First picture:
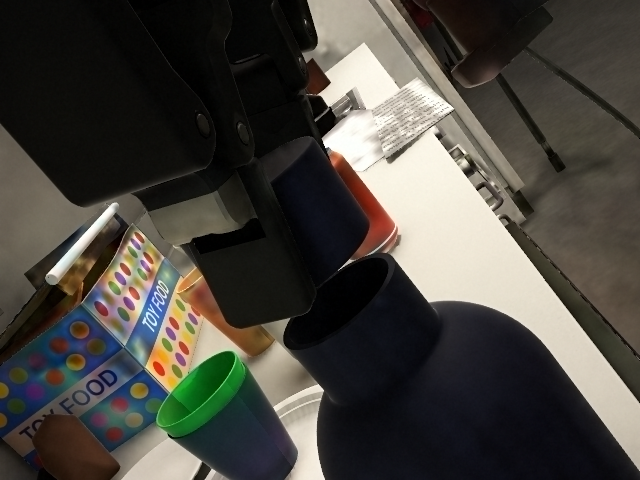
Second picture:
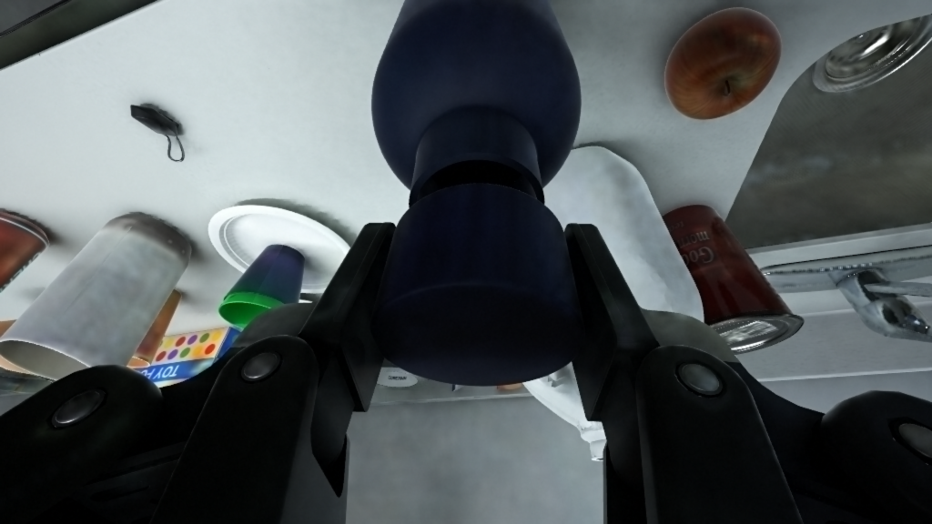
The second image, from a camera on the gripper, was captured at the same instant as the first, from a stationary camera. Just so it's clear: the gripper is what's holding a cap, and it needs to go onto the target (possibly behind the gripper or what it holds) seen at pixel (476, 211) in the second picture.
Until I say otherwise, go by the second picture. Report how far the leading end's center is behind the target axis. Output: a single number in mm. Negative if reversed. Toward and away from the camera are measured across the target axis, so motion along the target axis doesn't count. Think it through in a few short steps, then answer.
The second picture: leading end at (478, 252), target at (476, 211)
The first picture: leading end at (301, 266), target at (337, 299)
Let g be the gap along the axis, d the offset away from the second picture's camera, and s the offset to the right in the second picture
s ≈ 0.4 mm
In the second picture it looks 10.2 mm out along the axis: 0.69 g + 0.72 d = 10.2
In the first picture it looks -1.7 mm across the axis (right is positive): -0.88 d - 0.47 s = -1.7
Solving: g = 13.0 mm, d = 1.7 mm
Final answer: 1.7

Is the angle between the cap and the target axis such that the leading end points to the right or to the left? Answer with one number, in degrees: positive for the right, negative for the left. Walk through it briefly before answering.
Leading end at (478, 252)
20 mm back along its center line: (476, 320)
If it were straight, that would be at (478, 323)
The difference has a component of 2.4 px to the left
At about 4.67 px/mm, that's 2.4 / 4.67 = 0.5 mm
Its back end leans asin(0.5 / 20) = 1° that way, so its leading end points to the right
Final answer: 1
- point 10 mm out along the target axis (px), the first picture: (313, 271)
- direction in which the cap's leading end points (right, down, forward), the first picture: [0.55, 0.78, 0.28]
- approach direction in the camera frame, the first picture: [0.61, 0.74, 0.28]
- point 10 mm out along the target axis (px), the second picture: (476, 238)
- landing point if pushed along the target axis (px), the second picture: (477, 215)
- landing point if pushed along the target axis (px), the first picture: (331, 302)

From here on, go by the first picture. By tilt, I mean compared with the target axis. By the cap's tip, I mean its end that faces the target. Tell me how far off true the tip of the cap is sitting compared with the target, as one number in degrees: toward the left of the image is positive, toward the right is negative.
4°
